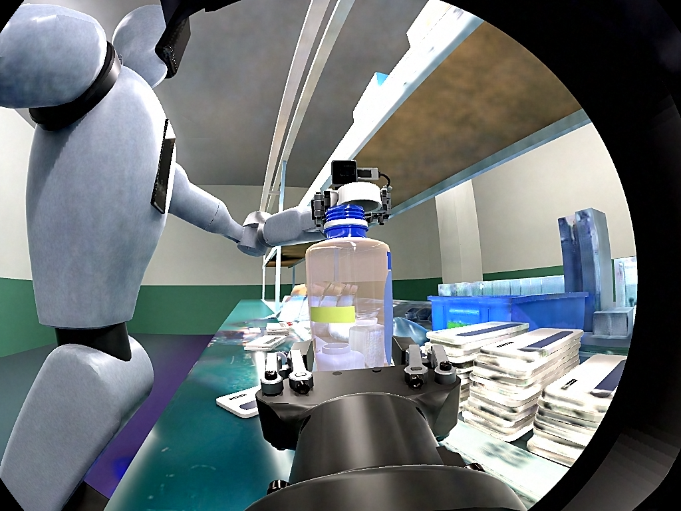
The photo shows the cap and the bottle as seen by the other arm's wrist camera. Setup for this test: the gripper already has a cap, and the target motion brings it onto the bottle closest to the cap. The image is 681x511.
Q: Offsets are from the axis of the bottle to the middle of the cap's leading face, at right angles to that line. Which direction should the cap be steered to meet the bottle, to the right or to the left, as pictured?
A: It should be steered to the left.

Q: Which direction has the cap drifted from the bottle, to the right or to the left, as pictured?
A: It has drifted to the right.

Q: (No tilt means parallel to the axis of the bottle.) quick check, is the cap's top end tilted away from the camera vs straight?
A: yes

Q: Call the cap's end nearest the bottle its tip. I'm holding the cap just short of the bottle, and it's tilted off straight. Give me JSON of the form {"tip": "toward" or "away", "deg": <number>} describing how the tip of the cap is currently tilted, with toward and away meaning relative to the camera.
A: {"tip": "toward", "deg": 4.2}
